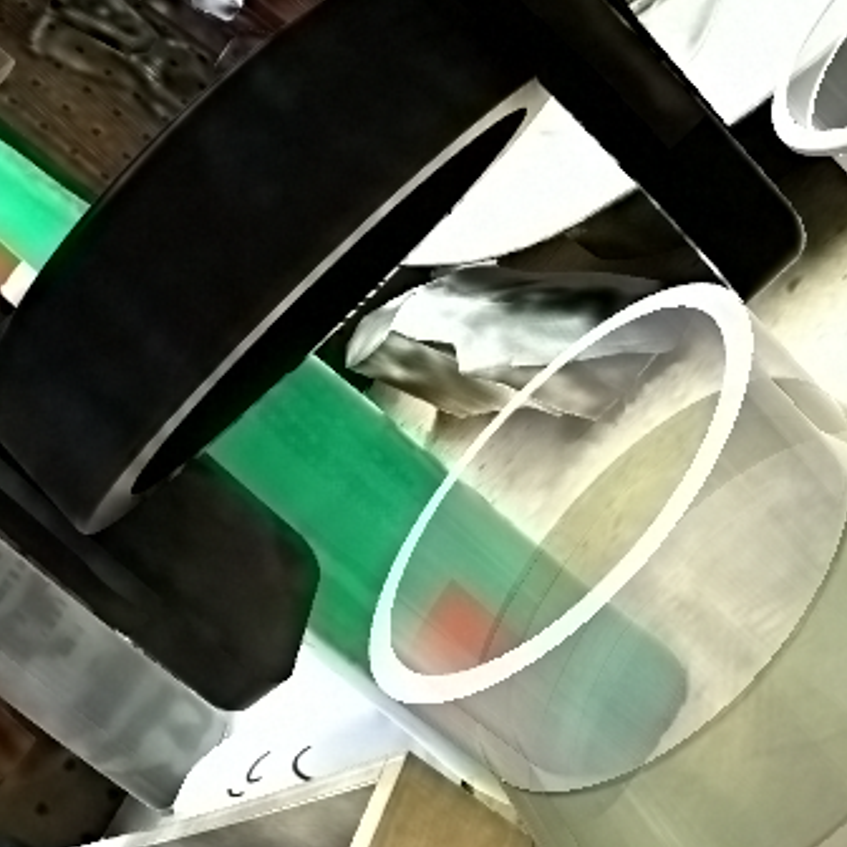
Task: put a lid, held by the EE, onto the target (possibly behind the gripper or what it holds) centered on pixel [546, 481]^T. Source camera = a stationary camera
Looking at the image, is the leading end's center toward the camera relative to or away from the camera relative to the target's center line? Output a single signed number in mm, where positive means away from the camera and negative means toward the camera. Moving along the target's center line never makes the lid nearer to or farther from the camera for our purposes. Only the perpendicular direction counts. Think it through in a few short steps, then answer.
Leading end at (332, 305), target at (546, 481)
Gap along the axis ≈ 20.9 mm
Pushed straight on, it lands at (530, 479)
Its miss has a component of 13.6 px away from the camera
Scale that way ≈ 4.77 px/mm
Offset = 13.6 / 4.77 = 2.9 mm
=> +2.9

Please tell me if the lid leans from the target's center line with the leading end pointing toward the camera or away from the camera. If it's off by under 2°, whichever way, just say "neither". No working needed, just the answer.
toward
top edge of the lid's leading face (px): (564, 78)
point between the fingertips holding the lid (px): (525, 478)
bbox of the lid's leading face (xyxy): [83, 62, 569, 536]
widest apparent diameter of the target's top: 530 px
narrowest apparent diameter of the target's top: 206 px
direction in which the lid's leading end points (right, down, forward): [0.69, 0.72, -0.08]
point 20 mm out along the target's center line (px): (352, 310)
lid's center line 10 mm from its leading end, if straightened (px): (231, 217)
